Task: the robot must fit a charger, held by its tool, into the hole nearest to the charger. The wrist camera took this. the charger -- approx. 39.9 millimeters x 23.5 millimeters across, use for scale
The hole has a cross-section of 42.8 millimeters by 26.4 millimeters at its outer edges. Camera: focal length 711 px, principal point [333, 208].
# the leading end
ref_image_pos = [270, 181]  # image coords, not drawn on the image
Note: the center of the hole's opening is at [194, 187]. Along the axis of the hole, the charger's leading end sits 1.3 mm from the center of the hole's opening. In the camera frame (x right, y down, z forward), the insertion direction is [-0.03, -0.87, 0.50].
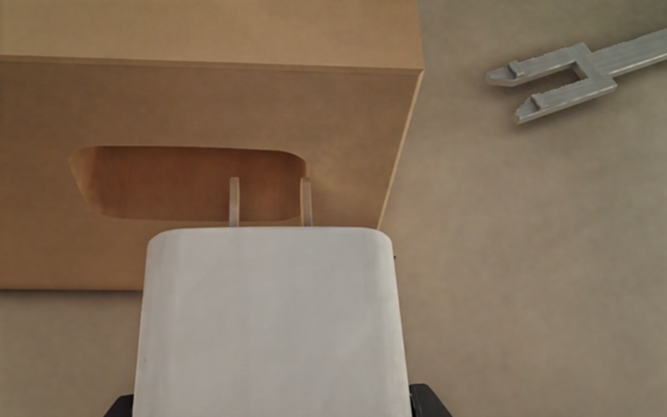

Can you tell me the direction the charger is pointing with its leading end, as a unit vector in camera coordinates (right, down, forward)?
[-0.06, -0.85, 0.52]
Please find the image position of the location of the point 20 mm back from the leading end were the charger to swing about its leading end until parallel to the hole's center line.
[267, 282]
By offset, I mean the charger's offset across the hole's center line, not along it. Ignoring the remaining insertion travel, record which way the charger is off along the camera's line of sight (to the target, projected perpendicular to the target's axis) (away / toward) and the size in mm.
Toward, 5.6 mm
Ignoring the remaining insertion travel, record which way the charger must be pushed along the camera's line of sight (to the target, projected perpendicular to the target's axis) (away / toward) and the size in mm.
Away, 5.6 mm
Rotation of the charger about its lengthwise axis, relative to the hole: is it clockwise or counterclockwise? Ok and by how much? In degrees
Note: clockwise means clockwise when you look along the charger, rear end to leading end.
0 degrees
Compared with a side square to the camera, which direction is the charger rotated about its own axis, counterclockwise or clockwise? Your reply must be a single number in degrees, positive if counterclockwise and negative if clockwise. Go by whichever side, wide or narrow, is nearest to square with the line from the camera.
-1
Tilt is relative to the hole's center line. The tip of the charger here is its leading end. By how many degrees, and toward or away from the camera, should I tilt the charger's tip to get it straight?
2 degrees, toward the camera.
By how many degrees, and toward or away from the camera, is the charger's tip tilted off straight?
2 degrees, away from the camera.
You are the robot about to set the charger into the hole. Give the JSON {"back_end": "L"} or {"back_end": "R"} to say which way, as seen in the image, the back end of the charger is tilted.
{"back_end": "R"}
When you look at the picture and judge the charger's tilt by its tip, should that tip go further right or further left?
The tip should go further right.
